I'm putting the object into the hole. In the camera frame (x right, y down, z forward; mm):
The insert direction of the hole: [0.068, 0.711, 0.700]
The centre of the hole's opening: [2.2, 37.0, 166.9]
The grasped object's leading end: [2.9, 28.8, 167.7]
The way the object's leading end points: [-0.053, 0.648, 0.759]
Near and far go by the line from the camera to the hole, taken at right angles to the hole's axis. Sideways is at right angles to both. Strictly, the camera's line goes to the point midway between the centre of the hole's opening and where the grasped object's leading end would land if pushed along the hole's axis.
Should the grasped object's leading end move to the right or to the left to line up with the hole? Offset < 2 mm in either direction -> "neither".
neither

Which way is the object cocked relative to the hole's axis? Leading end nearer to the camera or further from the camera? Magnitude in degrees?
5° further

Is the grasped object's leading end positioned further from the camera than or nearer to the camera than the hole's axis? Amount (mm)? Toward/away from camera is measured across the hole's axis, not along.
6.2 mm further

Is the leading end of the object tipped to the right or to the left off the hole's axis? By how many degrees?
7° left
